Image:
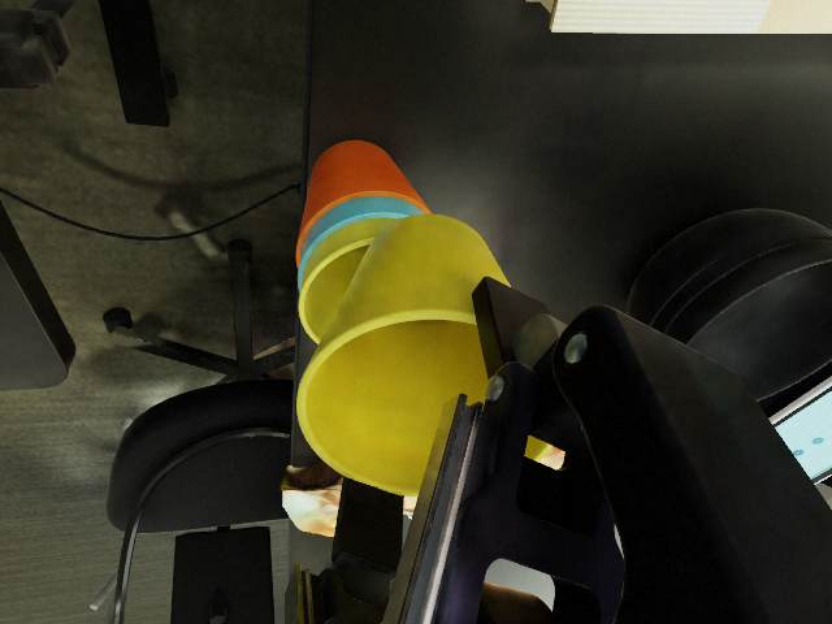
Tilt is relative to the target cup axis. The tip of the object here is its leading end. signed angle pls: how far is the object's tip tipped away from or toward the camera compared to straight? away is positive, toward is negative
+11°
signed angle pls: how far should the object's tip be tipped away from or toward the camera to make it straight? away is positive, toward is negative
-11°
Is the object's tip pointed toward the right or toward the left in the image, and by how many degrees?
Toward the right, 10°
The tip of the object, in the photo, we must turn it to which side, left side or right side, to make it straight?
left
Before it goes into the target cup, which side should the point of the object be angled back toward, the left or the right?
It should be angled back toward the left.
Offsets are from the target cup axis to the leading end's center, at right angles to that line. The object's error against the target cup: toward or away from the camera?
Toward
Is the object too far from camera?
No
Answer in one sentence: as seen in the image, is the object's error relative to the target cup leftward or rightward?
Its error is rightward.
